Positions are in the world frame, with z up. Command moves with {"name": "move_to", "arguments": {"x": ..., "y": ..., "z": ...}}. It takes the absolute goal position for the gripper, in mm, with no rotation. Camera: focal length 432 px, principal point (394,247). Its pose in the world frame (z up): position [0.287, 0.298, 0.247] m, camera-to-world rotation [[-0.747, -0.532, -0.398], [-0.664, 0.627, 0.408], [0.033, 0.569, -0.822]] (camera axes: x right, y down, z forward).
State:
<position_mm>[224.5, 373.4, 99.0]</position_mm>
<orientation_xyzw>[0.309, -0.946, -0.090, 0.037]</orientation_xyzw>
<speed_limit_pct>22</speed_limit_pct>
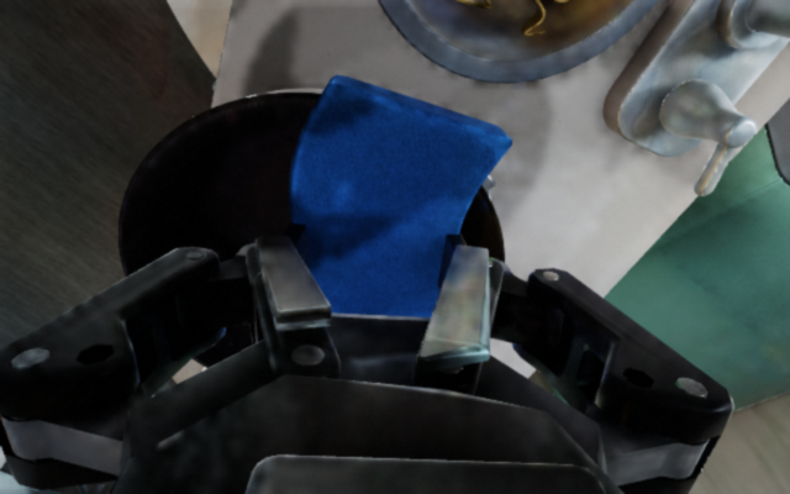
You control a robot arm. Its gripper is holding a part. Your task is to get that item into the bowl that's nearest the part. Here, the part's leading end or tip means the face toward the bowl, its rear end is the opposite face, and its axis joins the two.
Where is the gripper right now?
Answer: [224.5, 373.4, 99.0]

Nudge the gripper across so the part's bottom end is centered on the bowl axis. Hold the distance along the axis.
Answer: {"name": "move_to", "arguments": {"x": 225.1, "y": 414.8, "z": 99.0}}

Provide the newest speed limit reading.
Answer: 22%
